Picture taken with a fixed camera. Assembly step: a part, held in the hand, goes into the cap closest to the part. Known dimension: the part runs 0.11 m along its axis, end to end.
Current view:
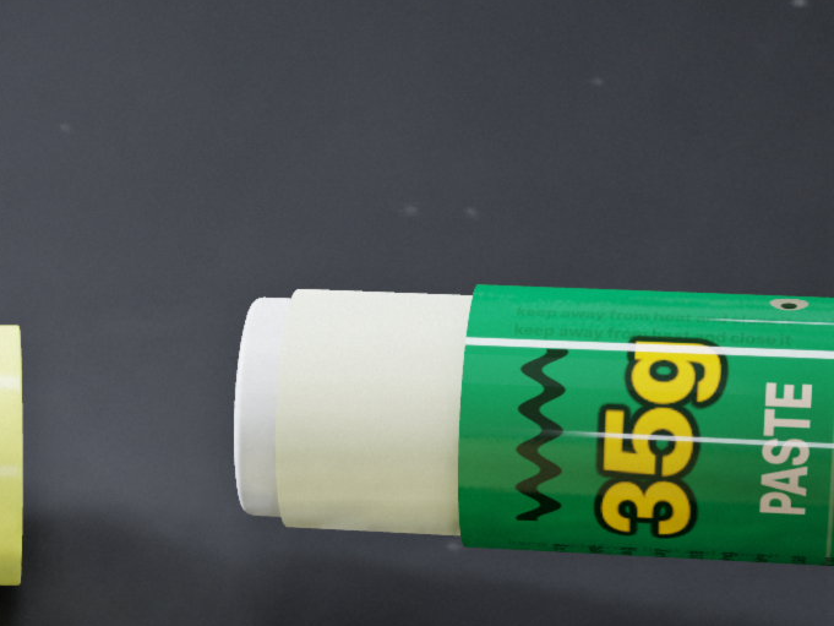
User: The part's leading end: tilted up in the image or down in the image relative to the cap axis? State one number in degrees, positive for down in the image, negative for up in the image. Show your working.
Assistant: Leading end at (250, 406)
50 mm back along its center line: (695, 426)
If it were straight, that would be at (686, 405)
The difference has a component of 21.1 px down in the image
At about 8.89 px/mm, that's 21.1 / 8.89 = 2.4 mm
Its tail end leans asin(2.4 / 50) = 3° that way, so its leading end points up in the image
Answer: -3
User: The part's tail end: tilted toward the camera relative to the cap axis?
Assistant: yes
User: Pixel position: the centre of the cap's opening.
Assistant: (19, 455)
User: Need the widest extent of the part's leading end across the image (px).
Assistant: 218 px
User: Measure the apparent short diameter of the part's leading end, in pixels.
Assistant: 33 px
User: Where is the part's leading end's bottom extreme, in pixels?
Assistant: (245, 515)
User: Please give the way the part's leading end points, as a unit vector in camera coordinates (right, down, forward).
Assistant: [-0.98, -0.05, 0.20]
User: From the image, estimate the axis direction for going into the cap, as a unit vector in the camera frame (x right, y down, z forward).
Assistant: [-1.00, 0.00, -0.03]
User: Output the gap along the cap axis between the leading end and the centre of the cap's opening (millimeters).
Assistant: 26.1 mm
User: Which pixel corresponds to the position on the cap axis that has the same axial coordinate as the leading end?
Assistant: (242, 454)
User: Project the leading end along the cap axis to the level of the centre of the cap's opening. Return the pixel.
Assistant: (21, 406)
